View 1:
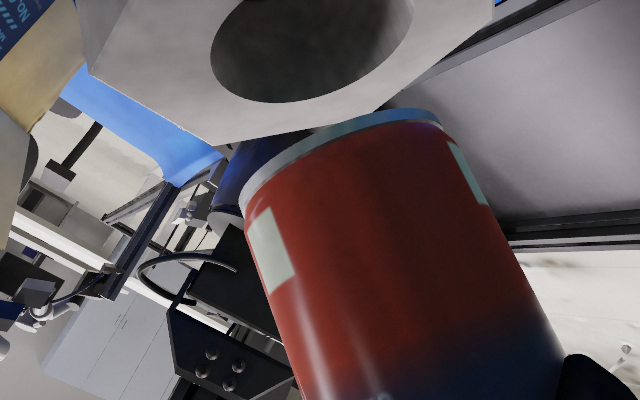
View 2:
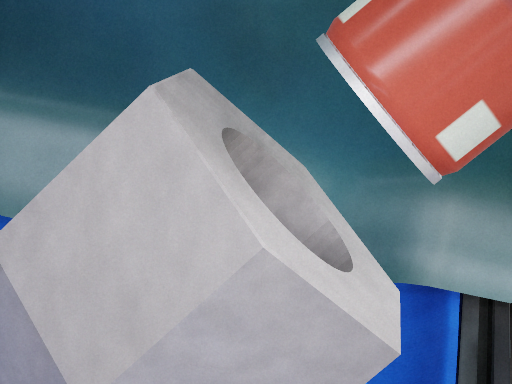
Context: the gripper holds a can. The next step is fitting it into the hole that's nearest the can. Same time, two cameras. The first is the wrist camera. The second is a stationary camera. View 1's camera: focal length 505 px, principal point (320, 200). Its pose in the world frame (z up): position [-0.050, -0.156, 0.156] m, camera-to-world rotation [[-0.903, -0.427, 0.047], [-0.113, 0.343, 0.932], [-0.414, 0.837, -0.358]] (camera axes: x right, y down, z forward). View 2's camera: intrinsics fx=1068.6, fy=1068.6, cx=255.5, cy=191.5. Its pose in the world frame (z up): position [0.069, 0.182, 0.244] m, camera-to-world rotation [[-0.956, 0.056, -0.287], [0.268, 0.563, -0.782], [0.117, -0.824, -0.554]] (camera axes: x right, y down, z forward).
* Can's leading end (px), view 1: (340, 170)
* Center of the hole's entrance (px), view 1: (314, 44)
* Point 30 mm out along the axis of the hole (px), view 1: (349, 147)
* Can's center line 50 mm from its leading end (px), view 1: (430, 378)
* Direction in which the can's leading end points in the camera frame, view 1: [-0.36, -0.88, 0.30]
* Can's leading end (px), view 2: (375, 111)
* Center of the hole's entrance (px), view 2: (288, 198)
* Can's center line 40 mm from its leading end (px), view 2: (493, 15)
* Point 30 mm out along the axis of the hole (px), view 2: (367, 127)
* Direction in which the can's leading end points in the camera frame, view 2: [-0.76, 0.62, 0.17]
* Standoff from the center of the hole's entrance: 34.6 mm
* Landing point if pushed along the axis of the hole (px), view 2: (282, 195)
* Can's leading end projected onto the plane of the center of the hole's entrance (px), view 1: (300, 51)
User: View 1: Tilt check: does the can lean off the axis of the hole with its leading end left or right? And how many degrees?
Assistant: Left, 4.6 degrees
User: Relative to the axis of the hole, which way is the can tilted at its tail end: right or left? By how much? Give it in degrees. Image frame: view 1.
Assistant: Right, 4.6 degrees
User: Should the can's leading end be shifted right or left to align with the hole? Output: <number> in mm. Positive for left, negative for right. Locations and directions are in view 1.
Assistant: -3.9
